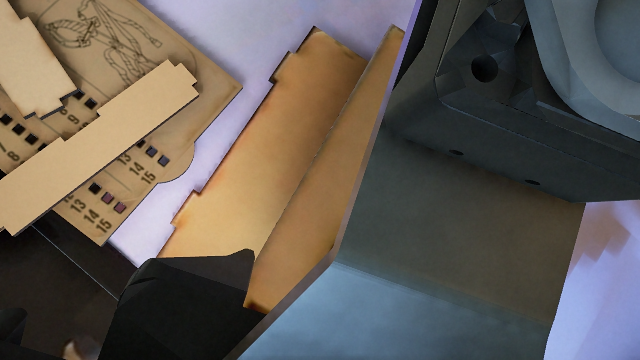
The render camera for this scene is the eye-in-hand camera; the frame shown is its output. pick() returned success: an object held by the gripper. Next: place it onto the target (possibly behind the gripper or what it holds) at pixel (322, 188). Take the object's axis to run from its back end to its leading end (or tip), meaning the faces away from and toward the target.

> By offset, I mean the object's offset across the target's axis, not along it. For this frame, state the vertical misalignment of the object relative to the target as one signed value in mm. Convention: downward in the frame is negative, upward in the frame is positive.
+2 mm
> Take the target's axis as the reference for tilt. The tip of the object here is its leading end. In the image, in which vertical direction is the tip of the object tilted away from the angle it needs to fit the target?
Down
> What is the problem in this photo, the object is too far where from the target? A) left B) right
B
